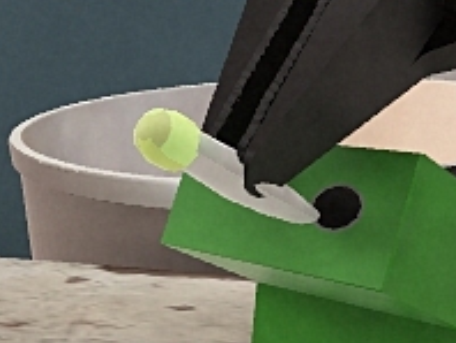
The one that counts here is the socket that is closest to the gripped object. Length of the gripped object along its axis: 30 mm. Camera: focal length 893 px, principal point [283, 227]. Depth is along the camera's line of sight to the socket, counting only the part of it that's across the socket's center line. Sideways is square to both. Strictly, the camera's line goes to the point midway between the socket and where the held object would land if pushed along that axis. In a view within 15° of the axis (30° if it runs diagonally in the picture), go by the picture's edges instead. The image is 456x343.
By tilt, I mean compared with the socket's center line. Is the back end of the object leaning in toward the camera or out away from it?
toward
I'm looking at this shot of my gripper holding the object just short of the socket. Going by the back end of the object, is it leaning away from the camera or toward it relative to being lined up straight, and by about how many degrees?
Toward the camera, 5°
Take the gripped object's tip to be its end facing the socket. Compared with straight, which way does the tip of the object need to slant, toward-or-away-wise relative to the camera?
Toward the camera
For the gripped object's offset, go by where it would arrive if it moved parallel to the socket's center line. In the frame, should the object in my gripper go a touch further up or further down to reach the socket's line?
up
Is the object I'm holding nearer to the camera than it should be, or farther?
It's farther than it should be.
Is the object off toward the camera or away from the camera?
away from the camera
